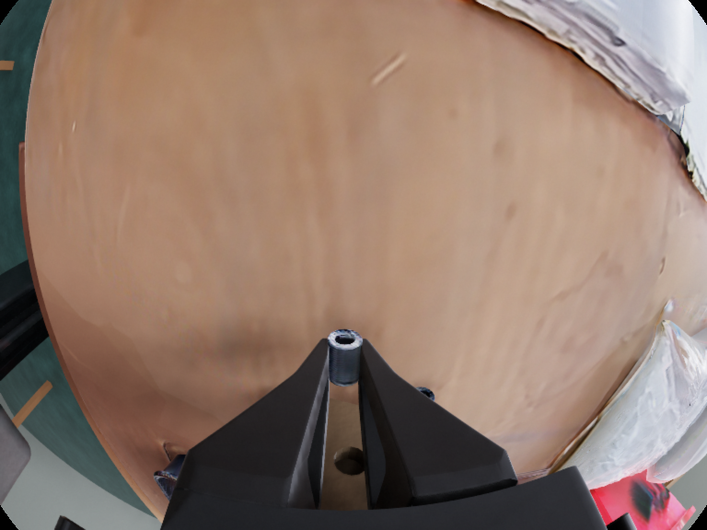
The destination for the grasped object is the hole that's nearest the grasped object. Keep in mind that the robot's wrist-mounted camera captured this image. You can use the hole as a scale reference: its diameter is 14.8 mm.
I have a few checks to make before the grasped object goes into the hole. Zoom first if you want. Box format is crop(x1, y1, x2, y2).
crop(230, 310, 440, 520)
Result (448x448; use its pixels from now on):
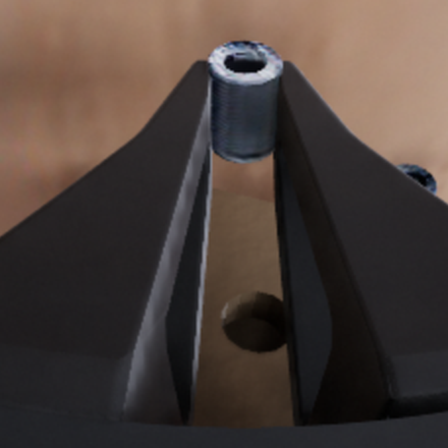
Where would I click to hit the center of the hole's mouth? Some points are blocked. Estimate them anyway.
(258, 321)
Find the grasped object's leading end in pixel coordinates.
(243, 141)
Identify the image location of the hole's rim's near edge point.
(252, 352)
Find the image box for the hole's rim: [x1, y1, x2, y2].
[221, 291, 295, 352]
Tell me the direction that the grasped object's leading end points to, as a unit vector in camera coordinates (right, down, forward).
[-0.03, 0.93, 0.36]
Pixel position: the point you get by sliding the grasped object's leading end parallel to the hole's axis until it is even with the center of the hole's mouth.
(224, 244)
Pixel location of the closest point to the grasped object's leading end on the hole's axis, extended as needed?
(286, 225)
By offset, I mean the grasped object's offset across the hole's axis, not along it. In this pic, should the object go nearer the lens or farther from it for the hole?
Nearer
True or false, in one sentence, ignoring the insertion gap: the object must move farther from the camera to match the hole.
False, it must not move farther from the camera.
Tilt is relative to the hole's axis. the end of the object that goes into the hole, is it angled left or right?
right
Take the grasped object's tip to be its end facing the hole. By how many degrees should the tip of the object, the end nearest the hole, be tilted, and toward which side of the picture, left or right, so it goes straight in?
6° to the left
